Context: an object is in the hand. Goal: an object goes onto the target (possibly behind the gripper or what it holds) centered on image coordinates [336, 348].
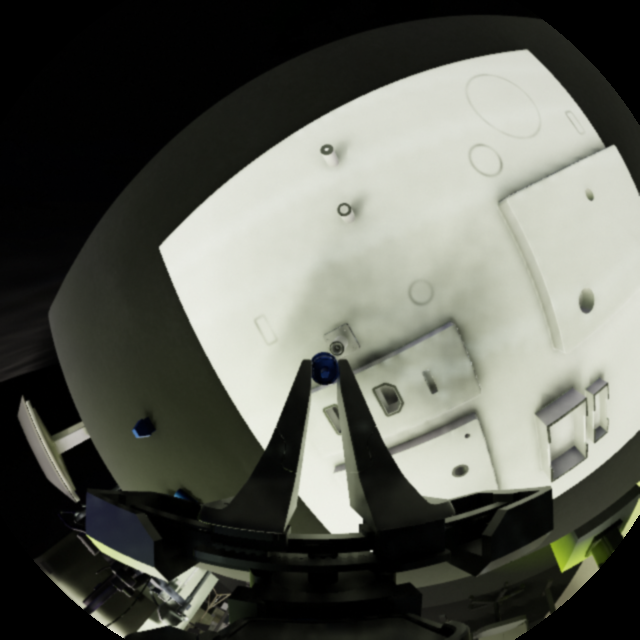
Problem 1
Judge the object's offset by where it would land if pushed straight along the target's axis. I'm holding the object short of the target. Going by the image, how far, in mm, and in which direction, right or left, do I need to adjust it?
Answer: 4 mm, right
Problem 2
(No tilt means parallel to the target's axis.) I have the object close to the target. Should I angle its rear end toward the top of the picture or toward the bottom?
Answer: Bottom
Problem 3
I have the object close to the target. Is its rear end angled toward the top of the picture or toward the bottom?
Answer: Top
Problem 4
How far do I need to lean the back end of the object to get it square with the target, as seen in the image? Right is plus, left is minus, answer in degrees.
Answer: -15°
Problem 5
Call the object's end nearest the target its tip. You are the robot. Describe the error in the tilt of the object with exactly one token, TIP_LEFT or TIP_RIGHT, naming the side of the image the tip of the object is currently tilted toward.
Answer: TIP_LEFT
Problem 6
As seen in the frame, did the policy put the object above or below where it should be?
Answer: Below
